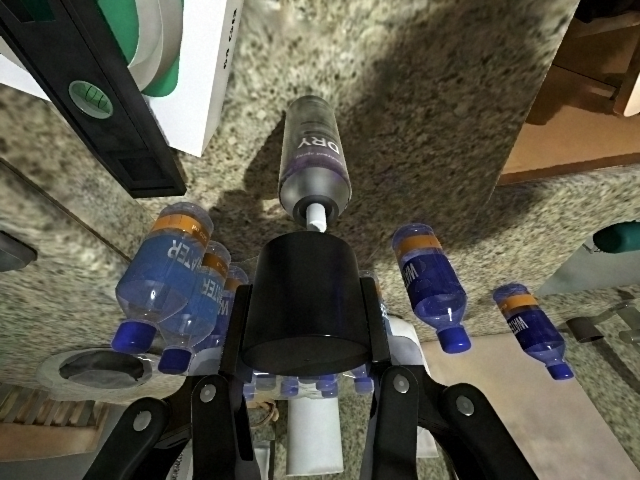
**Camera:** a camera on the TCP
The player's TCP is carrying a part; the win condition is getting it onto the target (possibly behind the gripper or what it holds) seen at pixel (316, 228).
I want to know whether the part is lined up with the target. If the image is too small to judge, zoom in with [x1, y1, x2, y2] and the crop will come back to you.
[200, 190, 350, 340]
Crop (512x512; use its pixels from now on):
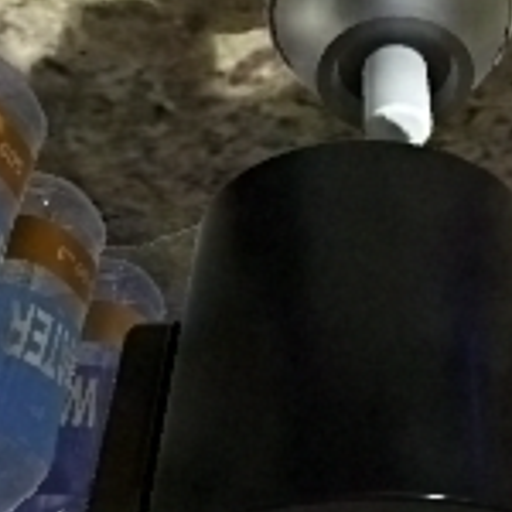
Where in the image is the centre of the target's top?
(398, 132)
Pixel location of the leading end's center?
(367, 255)
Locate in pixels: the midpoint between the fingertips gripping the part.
(367, 327)
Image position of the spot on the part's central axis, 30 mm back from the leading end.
(367, 442)
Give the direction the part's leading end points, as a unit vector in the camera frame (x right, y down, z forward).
[-0.04, -0.74, 0.67]
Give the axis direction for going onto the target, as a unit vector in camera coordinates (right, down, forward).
[-0.05, -0.74, 0.67]
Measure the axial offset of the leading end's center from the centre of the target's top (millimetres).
27.4 mm
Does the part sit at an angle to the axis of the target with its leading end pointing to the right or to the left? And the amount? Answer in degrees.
Right, 0.8°
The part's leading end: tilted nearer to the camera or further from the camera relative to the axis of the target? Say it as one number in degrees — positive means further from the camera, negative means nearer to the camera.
0.1
